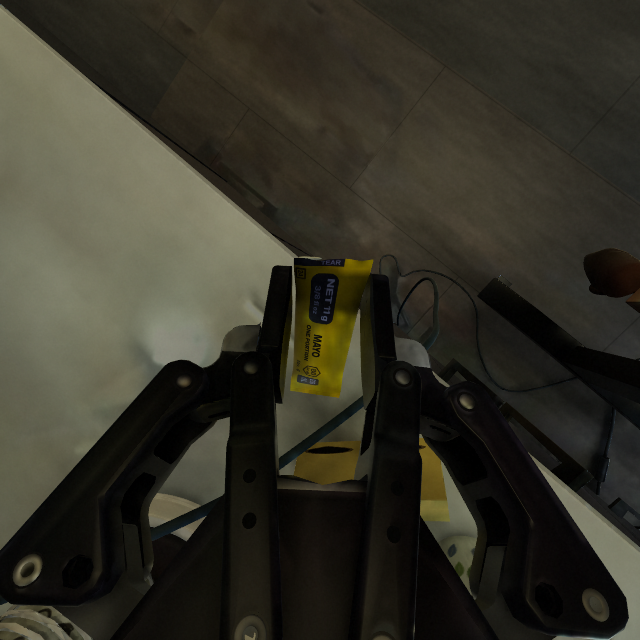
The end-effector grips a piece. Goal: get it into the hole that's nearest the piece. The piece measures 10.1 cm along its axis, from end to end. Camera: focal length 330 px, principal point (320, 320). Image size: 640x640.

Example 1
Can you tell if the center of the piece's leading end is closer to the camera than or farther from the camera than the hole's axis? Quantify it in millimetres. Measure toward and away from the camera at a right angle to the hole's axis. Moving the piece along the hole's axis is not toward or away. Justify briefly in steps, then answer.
Leading end at (314, 394), hole at (328, 450)
Gap along the axis ≈ 57.4 mm
Pushed straight in, it lands at (338, 449)
Its miss has a component of 3.8 px closer to the camera
Scale that way ≈ 1.25 px/mm
Offset = 3.8 / 1.25 = 3.0 mm
=> closer, 3.0 mm
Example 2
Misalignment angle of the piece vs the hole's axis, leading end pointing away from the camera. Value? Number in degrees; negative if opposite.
+19
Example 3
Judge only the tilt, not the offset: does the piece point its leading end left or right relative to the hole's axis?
left
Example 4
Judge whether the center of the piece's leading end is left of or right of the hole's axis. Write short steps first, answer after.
Leading end at (314, 394), hole at (328, 450)
Gap along the axis ≈ 57.4 mm
Pushed straight in, it lands at (338, 449)
Its miss has a component of 9.1 px right
Scale that way ≈ 1.46 px/mm
Offset = 9.1 / 1.46 = 6.2 mm
=> right
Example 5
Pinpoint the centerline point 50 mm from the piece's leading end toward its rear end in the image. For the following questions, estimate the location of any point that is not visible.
(322, 341)
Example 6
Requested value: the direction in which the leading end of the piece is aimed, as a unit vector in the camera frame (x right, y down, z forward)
[-0.08, 0.67, 0.74]
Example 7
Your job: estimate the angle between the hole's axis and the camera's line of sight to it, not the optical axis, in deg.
36 deg
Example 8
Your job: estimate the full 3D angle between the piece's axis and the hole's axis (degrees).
24 deg
